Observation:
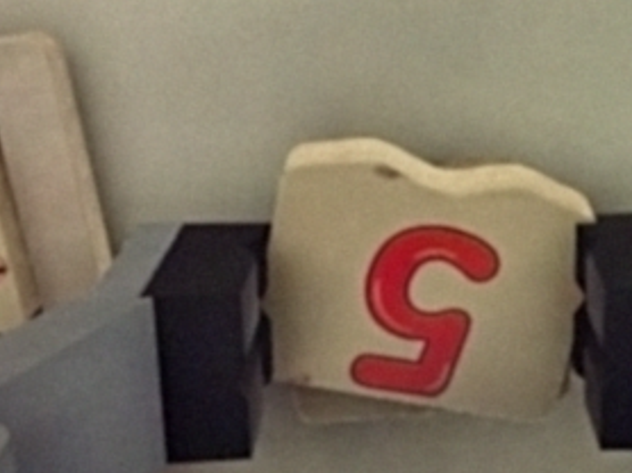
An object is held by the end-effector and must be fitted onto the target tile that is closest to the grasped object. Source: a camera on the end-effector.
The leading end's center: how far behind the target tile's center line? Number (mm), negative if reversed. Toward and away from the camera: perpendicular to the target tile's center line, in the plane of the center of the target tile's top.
-8.8
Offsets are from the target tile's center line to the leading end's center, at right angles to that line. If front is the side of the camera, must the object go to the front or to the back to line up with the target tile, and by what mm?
To the back, 8.8 mm.
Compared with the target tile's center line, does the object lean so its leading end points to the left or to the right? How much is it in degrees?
0°
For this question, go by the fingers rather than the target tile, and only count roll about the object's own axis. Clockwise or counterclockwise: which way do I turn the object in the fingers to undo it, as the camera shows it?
counterclockwise
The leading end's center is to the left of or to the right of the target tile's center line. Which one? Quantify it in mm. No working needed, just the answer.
0.1 mm left
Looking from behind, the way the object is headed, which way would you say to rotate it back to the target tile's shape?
Counterclockwise.
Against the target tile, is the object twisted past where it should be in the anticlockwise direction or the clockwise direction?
clockwise
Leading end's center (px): (422, 262)
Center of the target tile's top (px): (424, 313)
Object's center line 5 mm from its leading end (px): (423, 286)
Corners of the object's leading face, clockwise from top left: (294, 124), (596, 179), (542, 390), (255, 341)
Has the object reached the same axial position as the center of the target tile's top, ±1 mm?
No
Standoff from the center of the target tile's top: 3.3 mm
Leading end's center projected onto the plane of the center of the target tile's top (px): (422, 247)
